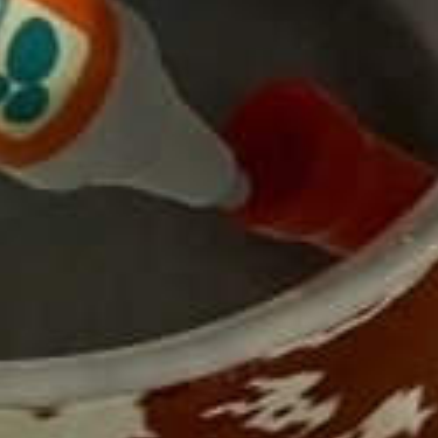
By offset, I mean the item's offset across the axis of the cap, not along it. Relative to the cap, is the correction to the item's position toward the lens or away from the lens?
Away from the lens

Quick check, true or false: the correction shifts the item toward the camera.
False

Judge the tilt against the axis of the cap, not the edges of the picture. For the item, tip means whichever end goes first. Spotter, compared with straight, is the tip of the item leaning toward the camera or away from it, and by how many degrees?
Away from the camera, 8°

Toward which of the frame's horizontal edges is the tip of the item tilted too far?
Toward the bottom edge

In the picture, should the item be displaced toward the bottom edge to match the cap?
No

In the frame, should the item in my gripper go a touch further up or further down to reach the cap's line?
up

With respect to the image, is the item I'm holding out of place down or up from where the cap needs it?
down
